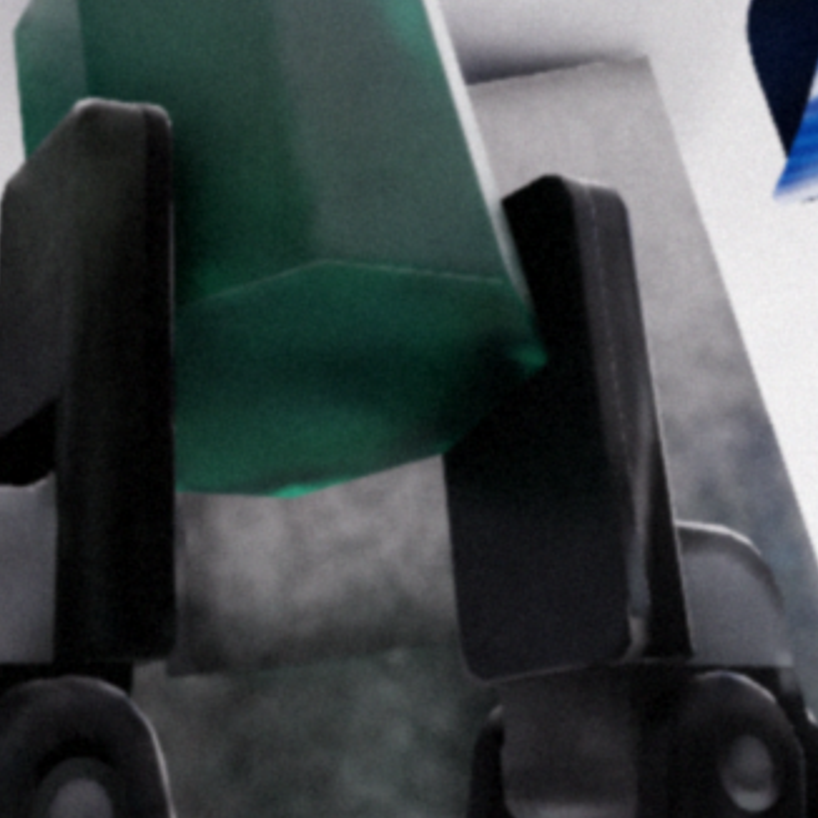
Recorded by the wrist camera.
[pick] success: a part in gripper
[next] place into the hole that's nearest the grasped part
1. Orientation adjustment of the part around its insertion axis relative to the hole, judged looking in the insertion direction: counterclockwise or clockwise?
clockwise
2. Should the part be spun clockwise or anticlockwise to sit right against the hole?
clockwise
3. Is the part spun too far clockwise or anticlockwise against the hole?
anticlockwise
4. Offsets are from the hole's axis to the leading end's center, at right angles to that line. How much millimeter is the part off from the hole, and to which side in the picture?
4.6 mm to the right
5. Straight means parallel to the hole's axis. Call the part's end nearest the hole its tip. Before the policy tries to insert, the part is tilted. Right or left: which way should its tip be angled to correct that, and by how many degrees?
Left, 11.7 degrees
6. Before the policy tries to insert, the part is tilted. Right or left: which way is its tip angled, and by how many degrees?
Right, 11.7 degrees
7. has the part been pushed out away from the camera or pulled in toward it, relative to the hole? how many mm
pushed out away from the camera, 2.3 mm
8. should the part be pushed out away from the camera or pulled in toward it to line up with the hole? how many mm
pulled in toward the camera, 2.3 mm
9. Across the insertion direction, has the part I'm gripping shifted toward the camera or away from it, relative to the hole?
It has shifted away from the camera.
